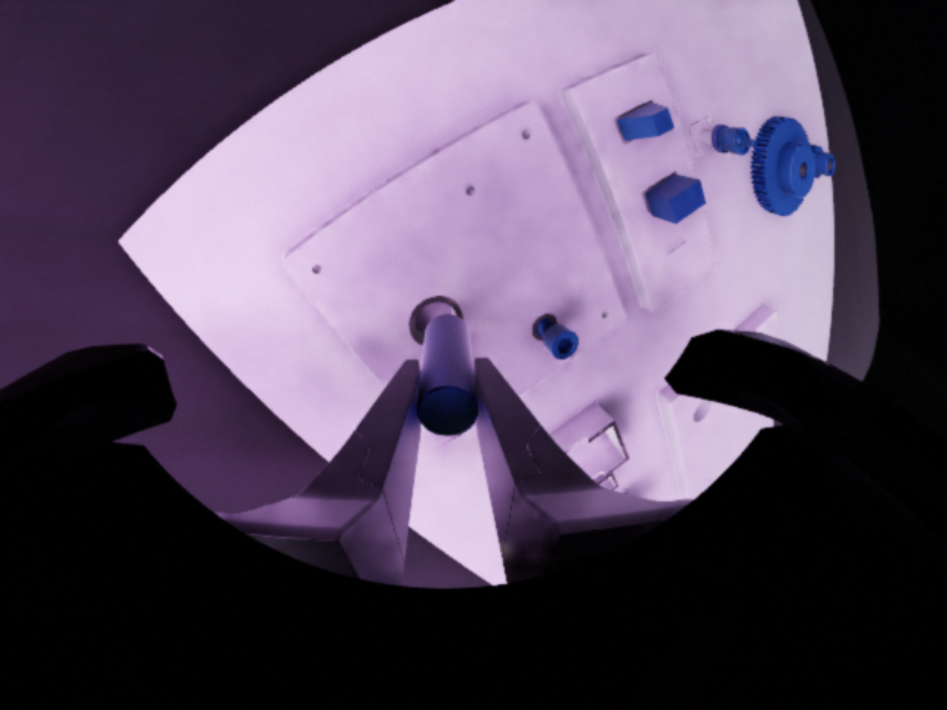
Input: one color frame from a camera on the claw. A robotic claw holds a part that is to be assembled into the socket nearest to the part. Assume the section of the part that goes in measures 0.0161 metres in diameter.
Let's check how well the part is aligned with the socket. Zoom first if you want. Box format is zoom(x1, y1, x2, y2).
zoom(360, 280, 580, 500)
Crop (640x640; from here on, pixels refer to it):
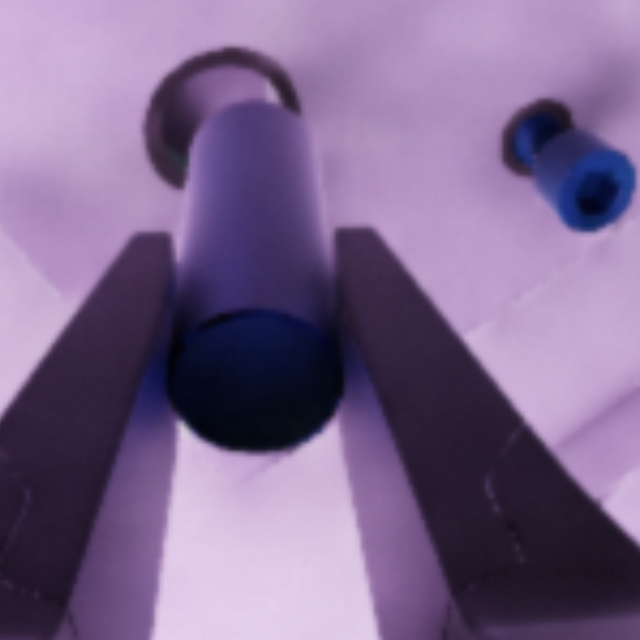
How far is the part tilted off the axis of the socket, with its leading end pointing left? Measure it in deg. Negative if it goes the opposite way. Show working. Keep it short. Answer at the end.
Leading end at (254, 158)
30 mm back along its center line: (255, 279)
If it were straight, that would be at (331, 277)
The difference has a component of 73.4 px left
At about 9.36 px/mm, that's 73.4 / 9.36 = 7.8 mm
Its back end leans asin(7.8 / 30) = 15° that way, so its leading end points right
Answer: -15
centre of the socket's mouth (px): (222, 125)
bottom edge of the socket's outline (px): (225, 182)
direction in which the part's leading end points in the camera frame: [-0.06, -0.46, 0.89]
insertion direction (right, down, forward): [-0.32, -0.46, 0.83]
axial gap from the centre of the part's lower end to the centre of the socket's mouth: 14.1 mm
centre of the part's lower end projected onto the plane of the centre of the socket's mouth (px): (226, 114)
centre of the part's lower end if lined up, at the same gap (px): (250, 169)
